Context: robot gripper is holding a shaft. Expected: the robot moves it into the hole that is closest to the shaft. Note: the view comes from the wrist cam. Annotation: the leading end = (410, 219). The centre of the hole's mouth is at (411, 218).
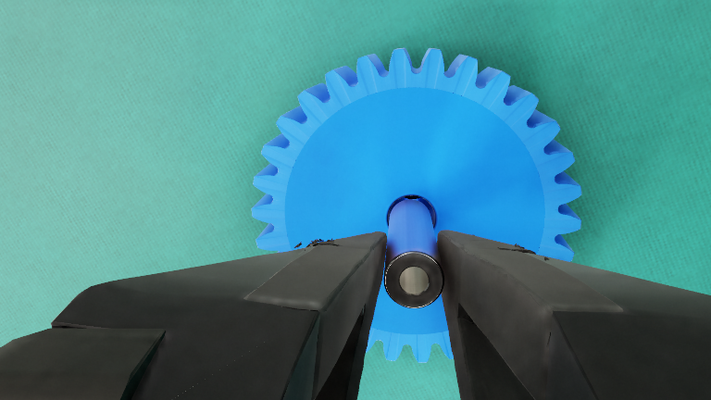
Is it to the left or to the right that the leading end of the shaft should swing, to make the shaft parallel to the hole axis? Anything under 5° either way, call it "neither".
neither
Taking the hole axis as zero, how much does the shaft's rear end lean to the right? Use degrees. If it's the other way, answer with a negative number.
1
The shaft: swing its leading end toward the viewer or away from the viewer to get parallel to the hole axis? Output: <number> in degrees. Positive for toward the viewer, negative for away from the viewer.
5
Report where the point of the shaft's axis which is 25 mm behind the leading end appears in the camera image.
(411, 242)
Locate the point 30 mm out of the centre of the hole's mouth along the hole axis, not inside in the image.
(410, 256)
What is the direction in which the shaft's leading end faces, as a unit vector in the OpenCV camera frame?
[0.08, -0.19, 0.98]
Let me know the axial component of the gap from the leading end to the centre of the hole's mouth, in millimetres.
1.8 mm
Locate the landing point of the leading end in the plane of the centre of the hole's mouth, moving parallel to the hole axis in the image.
(410, 217)
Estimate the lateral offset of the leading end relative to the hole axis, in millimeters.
0.6 mm
